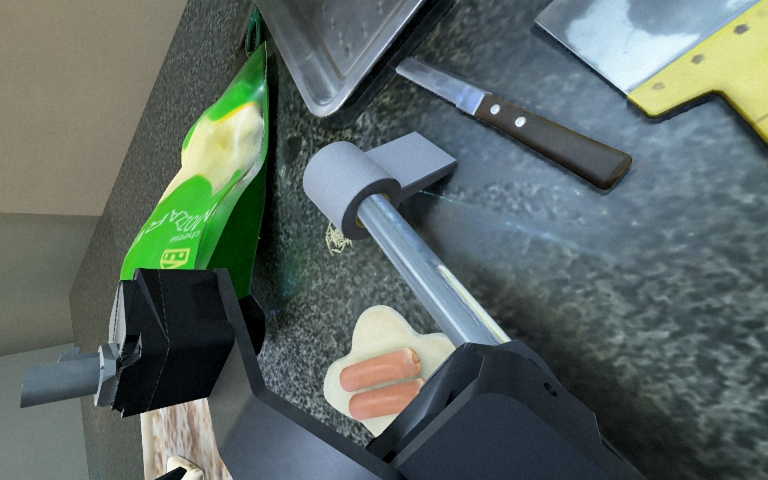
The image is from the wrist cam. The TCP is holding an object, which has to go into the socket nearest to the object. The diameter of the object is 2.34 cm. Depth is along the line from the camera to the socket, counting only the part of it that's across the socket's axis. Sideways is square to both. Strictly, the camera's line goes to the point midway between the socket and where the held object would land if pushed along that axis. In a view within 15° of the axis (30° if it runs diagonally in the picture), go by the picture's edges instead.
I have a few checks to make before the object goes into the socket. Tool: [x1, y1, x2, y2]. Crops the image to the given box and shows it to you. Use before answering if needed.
[290, 120, 470, 300]
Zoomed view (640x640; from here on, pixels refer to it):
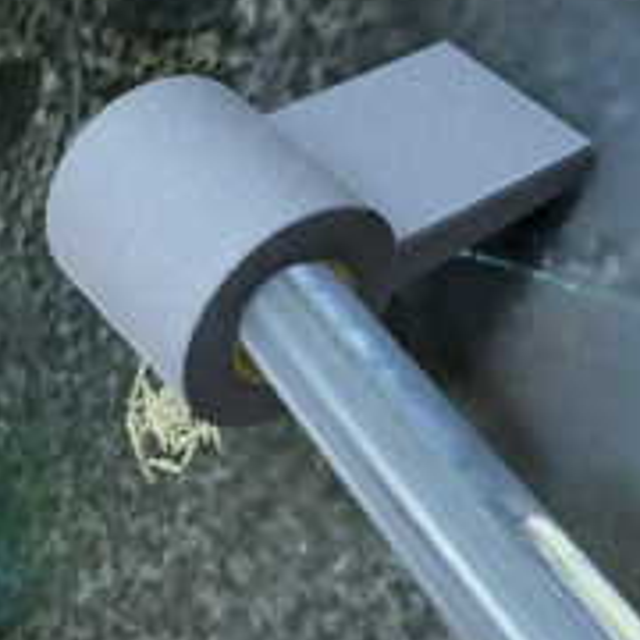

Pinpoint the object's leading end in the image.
(291, 312)

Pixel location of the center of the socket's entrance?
(295, 323)

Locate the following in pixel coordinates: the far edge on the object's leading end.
(319, 340)

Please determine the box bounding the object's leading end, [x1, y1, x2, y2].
[237, 262, 343, 360]

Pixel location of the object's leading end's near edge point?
(261, 282)

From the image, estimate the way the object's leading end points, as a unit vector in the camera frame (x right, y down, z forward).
[-0.49, -0.63, 0.61]

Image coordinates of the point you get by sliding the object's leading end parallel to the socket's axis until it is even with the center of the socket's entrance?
(281, 303)

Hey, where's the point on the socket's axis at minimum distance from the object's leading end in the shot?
(305, 332)

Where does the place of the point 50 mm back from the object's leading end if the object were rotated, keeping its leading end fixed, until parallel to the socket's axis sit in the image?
(462, 475)

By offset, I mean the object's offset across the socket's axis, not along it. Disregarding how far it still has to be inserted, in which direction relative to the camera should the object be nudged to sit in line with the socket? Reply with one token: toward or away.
away

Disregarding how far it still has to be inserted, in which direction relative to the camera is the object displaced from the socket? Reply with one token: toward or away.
toward

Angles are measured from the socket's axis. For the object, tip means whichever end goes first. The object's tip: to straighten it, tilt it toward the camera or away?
Toward, by 9°.
